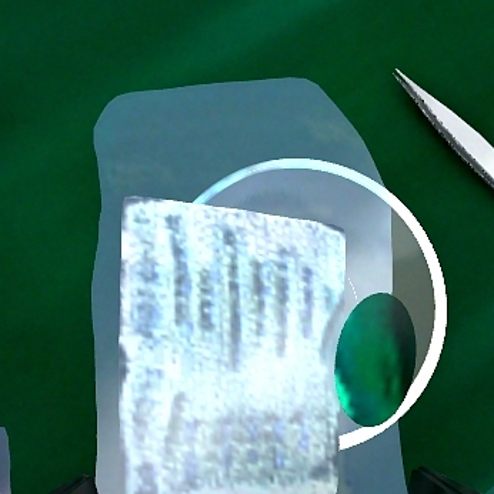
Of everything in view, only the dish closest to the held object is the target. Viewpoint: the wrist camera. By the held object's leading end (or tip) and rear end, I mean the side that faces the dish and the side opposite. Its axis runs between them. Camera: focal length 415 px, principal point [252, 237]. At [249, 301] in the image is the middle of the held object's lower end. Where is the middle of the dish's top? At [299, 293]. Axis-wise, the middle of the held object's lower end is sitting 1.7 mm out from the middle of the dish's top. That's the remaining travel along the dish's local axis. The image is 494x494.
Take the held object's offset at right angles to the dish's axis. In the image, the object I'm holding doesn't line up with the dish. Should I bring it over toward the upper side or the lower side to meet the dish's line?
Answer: upper
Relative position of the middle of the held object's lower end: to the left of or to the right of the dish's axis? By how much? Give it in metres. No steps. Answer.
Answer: left, 0.012 m
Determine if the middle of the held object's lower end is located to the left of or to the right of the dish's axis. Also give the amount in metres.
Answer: left, 0.012 m
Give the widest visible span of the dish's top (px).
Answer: 301 px
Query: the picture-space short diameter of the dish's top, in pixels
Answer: 291 px
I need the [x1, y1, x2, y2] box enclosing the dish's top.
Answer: [152, 156, 447, 454]
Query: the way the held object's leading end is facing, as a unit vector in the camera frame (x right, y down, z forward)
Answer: [-0.02, 0.23, 0.97]
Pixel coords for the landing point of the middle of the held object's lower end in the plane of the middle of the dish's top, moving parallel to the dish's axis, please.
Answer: [249, 302]
